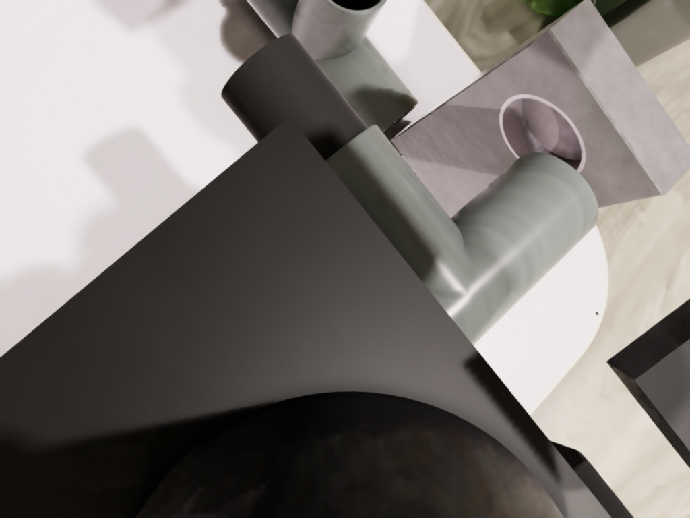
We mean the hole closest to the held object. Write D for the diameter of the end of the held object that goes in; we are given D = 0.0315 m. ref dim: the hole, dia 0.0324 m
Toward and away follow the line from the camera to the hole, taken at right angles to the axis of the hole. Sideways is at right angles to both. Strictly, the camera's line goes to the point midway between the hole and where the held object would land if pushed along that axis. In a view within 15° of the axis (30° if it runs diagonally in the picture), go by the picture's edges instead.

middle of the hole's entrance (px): [540, 139]
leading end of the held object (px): [555, 192]
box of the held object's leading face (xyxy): [514, 150, 600, 232]
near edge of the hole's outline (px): [562, 115]
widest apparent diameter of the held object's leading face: 102 px
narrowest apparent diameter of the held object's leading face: 59 px
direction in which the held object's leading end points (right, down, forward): [0.73, -0.63, 0.26]
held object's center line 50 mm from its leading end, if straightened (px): [447, 296]
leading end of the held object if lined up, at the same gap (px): [504, 171]
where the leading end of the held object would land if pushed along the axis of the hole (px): [592, 157]
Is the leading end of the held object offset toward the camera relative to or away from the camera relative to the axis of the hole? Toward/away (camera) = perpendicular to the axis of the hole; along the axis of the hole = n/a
toward
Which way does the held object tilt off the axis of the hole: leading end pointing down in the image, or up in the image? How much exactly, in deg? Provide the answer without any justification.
down, 1 degree
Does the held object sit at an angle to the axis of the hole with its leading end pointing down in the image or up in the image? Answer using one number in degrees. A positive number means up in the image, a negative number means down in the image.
-1
